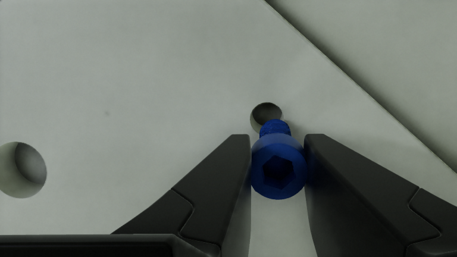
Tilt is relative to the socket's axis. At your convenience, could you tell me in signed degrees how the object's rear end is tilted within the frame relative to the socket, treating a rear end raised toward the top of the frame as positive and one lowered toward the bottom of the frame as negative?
-6°
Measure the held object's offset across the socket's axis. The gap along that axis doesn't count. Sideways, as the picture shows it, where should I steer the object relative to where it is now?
Further left
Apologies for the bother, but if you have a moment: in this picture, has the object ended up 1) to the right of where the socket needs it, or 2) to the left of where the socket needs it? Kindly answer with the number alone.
1
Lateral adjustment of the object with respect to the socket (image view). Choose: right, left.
Left
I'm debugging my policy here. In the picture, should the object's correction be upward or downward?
Upward
